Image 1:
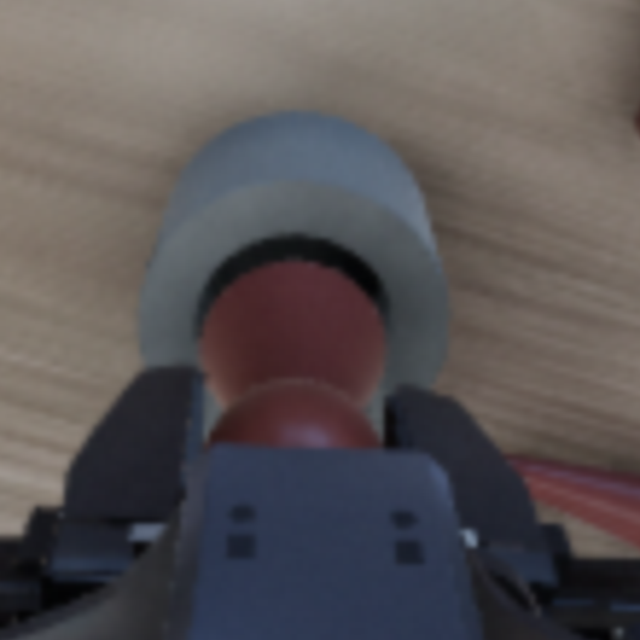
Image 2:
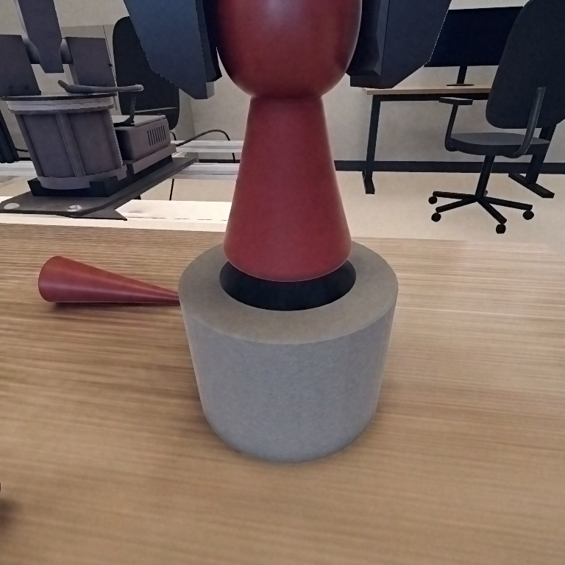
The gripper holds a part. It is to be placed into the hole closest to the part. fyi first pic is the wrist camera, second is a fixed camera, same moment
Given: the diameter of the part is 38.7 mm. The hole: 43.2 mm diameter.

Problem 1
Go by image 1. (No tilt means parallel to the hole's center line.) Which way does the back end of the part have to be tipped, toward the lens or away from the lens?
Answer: Away from the lens
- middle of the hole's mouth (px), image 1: (294, 327)
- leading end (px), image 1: (293, 345)
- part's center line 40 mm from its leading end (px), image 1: (291, 441)
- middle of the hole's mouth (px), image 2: (287, 271)
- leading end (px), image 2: (287, 248)
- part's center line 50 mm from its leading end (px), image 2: (287, 53)
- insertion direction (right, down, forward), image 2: [0.02, 0.86, 0.52]
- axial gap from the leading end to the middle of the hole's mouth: 8.1 mm
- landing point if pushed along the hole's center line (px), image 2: (287, 271)
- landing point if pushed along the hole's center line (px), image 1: (293, 327)
